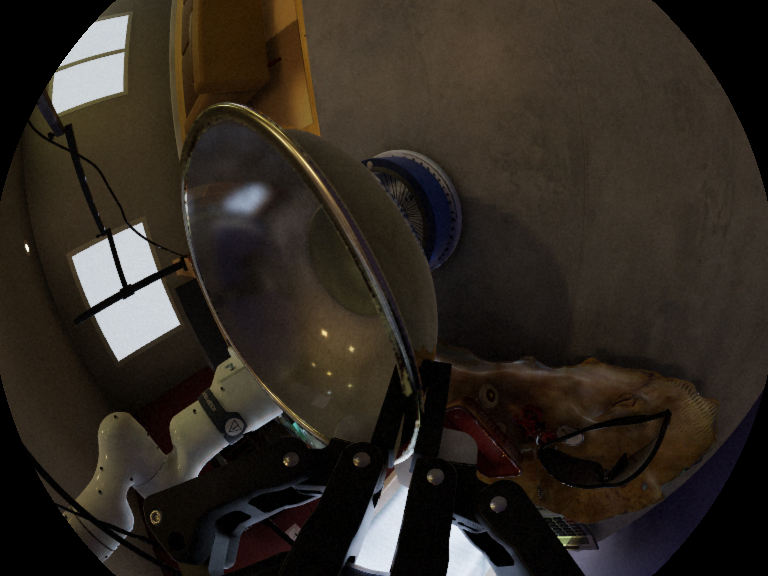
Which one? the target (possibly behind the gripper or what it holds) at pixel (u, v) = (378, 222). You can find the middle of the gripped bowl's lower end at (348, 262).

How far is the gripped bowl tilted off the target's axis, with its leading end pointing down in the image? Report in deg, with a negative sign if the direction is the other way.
-1
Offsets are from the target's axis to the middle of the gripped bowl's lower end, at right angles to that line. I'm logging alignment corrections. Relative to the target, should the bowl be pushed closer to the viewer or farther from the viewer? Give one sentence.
It should be pushed closer to the viewer.
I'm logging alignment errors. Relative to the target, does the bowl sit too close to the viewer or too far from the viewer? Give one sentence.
It sits too far from the viewer.
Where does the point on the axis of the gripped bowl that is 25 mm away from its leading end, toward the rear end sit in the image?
(320, 277)
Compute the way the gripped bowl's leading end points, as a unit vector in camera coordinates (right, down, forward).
[0.60, -0.43, 0.68]
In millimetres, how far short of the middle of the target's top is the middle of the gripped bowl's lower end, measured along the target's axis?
35.4 mm
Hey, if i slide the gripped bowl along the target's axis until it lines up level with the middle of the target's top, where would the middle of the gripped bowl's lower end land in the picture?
(382, 245)
